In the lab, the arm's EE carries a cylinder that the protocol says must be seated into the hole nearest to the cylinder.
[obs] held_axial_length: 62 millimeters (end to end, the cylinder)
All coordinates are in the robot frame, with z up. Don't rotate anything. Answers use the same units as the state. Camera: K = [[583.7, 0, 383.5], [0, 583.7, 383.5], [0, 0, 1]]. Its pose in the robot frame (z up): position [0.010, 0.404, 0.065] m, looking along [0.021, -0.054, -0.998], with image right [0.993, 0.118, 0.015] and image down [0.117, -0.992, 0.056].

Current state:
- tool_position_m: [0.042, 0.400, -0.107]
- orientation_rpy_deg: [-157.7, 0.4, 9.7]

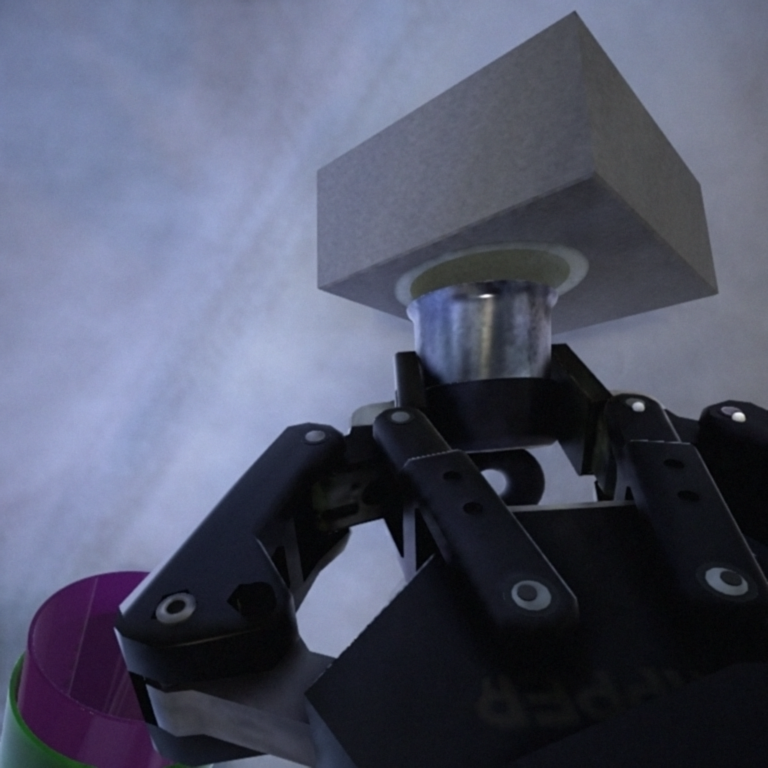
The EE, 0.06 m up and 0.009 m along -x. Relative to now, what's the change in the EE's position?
[-0.009, 0.000, 0.060]

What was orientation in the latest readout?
[-157.7, 0.4, 9.7]

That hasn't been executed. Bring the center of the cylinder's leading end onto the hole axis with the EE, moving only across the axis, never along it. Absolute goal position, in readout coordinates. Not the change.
[0.043, 0.402, -0.101]
